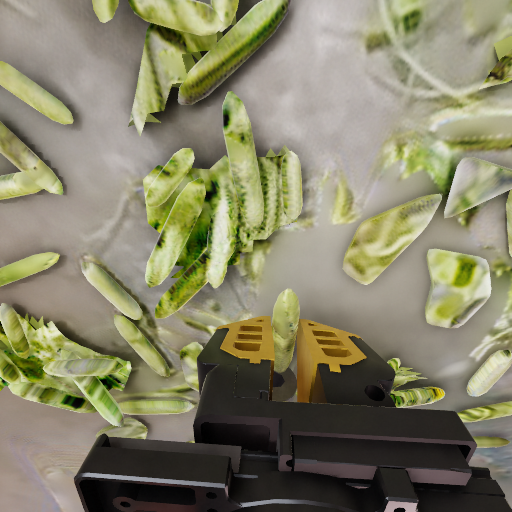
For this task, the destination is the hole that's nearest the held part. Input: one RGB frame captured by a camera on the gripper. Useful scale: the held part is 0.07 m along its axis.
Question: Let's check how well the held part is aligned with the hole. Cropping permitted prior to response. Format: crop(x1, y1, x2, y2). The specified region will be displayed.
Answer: crop(210, 310, 330, 430)
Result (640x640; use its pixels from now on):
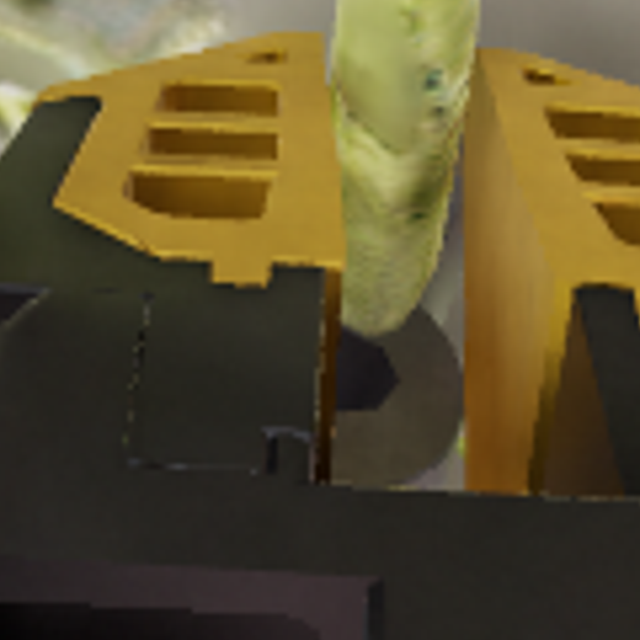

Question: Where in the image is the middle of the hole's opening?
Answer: (335, 368)

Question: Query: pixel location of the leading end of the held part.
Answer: (366, 328)

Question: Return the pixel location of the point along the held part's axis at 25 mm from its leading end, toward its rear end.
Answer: (383, 196)

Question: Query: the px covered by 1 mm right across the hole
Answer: 8.8

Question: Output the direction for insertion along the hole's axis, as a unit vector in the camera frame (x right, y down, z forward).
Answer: [-0.13, 0.88, 0.45]

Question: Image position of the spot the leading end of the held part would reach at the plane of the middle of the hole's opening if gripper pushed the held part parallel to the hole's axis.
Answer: (364, 336)

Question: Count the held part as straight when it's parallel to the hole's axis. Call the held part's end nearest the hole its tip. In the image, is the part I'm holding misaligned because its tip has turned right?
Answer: Yes

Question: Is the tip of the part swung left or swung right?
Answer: It's swung right.

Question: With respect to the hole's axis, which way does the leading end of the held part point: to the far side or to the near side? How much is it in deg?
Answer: 11° to the far side

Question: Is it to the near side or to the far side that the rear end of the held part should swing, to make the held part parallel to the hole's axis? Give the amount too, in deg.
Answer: 11° to the far side

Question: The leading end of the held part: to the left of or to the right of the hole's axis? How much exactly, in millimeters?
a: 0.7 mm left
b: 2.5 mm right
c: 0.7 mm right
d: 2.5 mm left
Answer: b

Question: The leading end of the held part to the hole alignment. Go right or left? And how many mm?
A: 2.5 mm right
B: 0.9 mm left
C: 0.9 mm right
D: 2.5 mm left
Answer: D

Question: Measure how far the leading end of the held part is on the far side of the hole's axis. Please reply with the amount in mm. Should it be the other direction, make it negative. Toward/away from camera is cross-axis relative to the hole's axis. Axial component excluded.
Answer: +5.7

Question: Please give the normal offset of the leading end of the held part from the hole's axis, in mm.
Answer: 6.3
